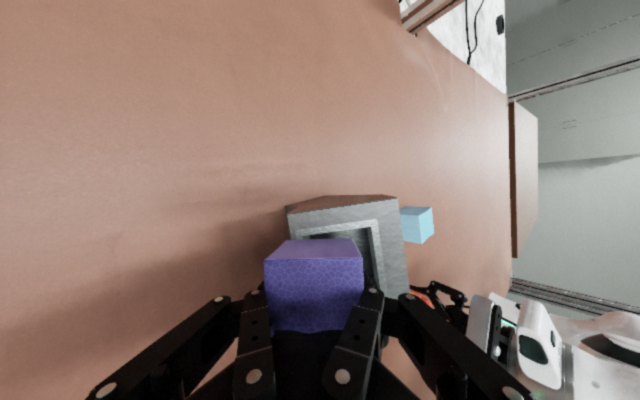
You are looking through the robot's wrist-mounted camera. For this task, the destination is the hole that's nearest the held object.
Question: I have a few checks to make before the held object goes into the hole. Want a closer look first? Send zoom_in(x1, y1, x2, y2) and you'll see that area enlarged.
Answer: zoom_in(210, 150, 410, 350)
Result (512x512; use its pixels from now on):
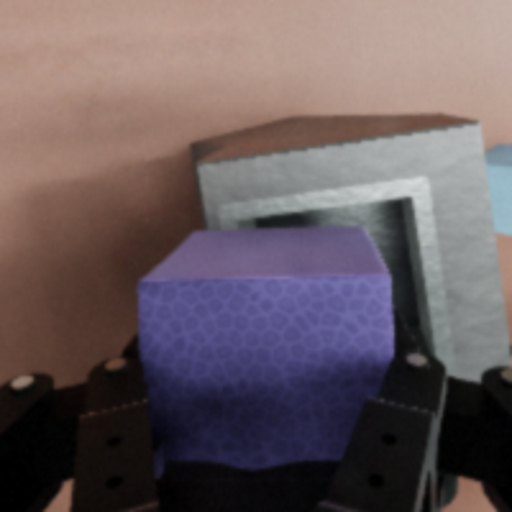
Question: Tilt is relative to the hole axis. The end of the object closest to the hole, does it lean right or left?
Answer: It leans left.
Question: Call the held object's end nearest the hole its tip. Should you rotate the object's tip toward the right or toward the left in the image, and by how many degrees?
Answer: Toward the right, 2.3°
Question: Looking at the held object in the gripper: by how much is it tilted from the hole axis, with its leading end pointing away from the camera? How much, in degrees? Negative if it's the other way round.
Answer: 5.3
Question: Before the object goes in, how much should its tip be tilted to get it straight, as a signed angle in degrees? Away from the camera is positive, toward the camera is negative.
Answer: -5.3°
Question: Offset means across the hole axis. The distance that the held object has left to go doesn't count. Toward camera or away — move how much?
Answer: 7.8 mm toward the camera.
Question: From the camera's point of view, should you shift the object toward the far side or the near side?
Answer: The near side
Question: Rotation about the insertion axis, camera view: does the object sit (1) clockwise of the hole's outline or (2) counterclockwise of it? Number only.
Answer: 1
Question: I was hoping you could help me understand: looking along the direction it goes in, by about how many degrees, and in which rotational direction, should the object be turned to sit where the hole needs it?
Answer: 6.2° counterclockwise
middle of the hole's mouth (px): [336, 294]
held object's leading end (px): [280, 314]
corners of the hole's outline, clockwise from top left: [236, 219], [412, 196], [438, 371], [264, 388]
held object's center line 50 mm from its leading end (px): [270, 386]
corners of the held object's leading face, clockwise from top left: [192, 230], [363, 224], [371, 401], [199, 404]
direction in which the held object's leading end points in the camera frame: [0.05, 0.02, 1.00]
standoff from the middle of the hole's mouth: 4.4 mm
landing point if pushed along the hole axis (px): [282, 309]
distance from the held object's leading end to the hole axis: 20.4 mm
